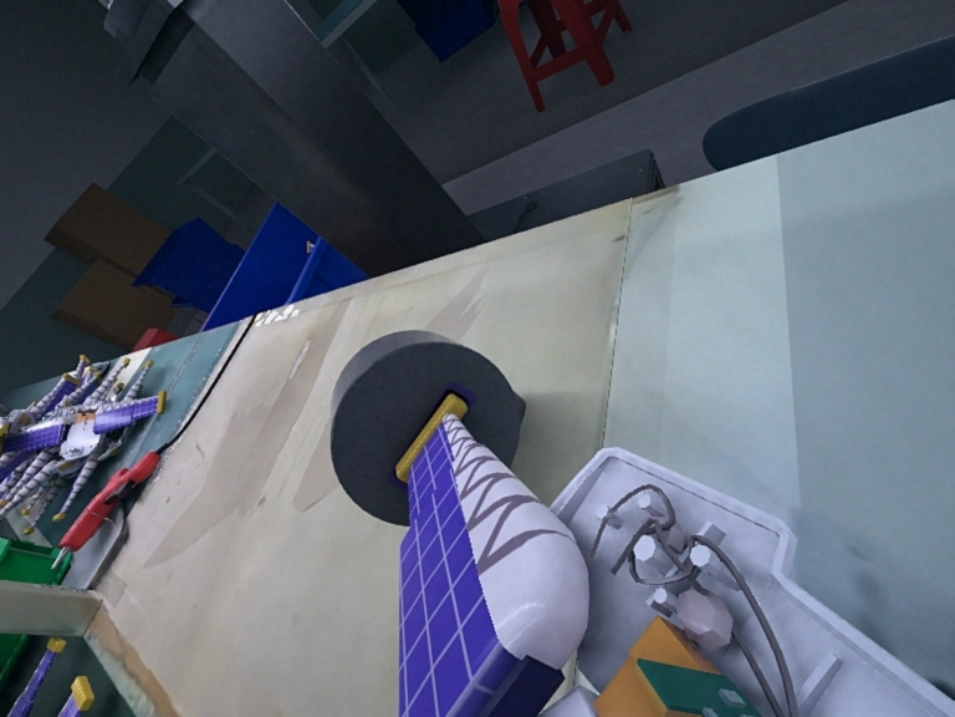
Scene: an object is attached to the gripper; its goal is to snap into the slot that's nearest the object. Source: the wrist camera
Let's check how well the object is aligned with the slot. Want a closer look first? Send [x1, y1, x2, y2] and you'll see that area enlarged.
[170, 180, 660, 670]
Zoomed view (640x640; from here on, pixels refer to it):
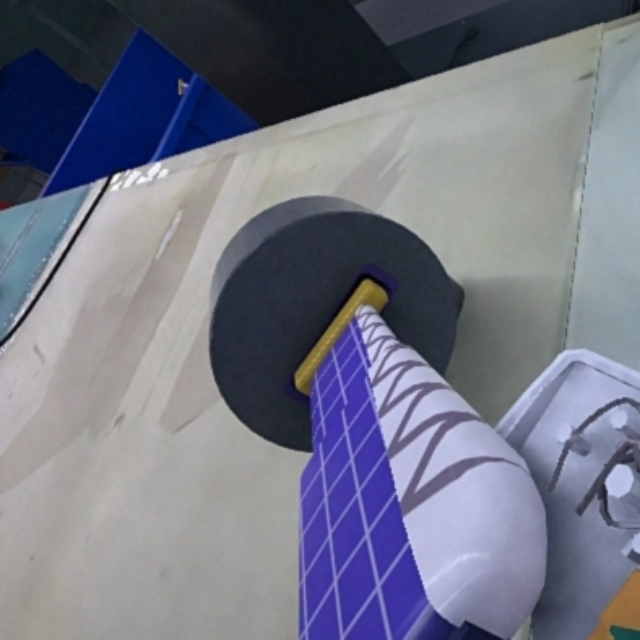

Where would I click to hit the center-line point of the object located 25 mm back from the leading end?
(349, 363)

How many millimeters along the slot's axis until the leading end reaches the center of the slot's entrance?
4.0 mm

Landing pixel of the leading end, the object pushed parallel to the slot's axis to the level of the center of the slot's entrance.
(336, 328)

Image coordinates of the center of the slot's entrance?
(342, 336)

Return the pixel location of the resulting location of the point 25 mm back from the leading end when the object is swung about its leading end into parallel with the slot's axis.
(357, 361)

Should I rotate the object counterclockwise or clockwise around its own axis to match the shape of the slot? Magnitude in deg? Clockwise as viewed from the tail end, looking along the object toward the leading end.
2° counterclockwise

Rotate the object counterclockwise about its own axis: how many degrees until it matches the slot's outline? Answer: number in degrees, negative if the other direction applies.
2

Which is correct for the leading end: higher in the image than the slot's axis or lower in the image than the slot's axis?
Higher

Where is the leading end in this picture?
(338, 332)

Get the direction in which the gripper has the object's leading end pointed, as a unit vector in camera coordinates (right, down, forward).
[-0.22, -0.19, 0.96]

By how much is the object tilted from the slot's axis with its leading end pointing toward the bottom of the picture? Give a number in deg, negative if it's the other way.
-1

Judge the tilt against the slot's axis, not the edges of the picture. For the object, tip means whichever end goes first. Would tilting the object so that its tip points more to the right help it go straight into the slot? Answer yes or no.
no

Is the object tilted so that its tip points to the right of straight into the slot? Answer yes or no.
yes
